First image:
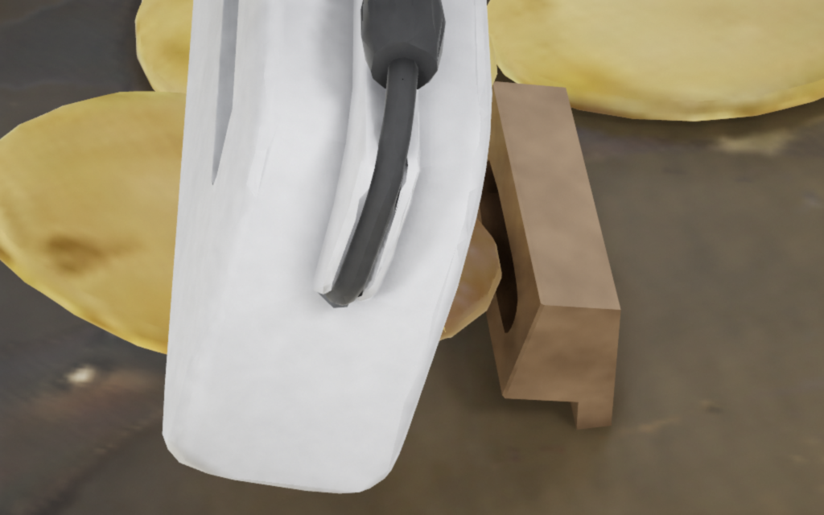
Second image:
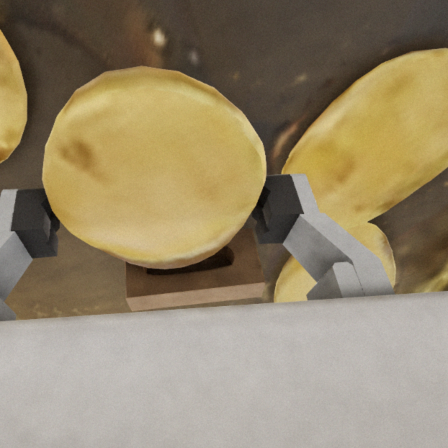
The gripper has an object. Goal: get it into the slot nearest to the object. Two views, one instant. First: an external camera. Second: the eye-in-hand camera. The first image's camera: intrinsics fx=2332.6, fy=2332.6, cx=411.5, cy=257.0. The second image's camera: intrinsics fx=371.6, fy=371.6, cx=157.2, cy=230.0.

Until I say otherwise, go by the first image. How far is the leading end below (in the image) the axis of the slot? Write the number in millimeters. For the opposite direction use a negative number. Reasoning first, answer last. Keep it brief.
Leading end at (497, 265), slot at (497, 242)
Gap along the axis ≈ 1.3 mm
Pushed straight in, it lands at (503, 265)
Its miss has a component of 22.5 px down in the image
Scale that way ≈ 4.8 px/mm
Offset = 22.5 / 4.8 = 4.7 mm
So: 4.7
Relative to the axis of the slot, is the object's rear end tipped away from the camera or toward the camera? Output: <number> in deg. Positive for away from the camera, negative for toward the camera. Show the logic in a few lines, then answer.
Leading end at (497, 265)
50 mm back along its center line: (267, 230)
If it were straight, that would be at (260, 249)
The difference has a component of 3.9 px toward the camera
At about 1.0 px/mm, that's 3.9 / 1.0 = 3.9 mm
Its rear end leans asin(3.9 / 50) = 4° that way, so its leading end points away from the camera
So: -4
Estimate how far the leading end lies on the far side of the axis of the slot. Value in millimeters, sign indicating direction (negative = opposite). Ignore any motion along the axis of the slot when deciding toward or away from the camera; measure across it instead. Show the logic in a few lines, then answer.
The first image: leading end at (497, 265), slot at (497, 242)
The second image: leading end at (173, 262), slot at (188, 260)
Let g be the gap along the axis, d the offset away from the first image's camera, and s the offset downward in the first image
s ≈ 4.7 mm
In the first image it looks -0.4 mm out along the axis: 0.96 g + 0.3 d = -0.4
In the second image it looks -7.1 mm across the axis (right is positive): 0.68 d - 0.73 s = -7.1
Solving: g = 1.3 mm, d = -5.4 mm
So: -5.4
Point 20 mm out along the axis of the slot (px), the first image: (405, 236)
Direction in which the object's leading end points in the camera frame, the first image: [0.93, 0.14, 0.33]
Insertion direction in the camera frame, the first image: [0.96, 0.06, 0.26]
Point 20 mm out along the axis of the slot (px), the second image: (185, 239)
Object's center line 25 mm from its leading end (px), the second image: (168, 241)
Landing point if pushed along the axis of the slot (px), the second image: (173, 263)
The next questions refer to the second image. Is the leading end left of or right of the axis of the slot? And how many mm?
7.1 mm left
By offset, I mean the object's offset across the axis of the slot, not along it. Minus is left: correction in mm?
7.1 mm
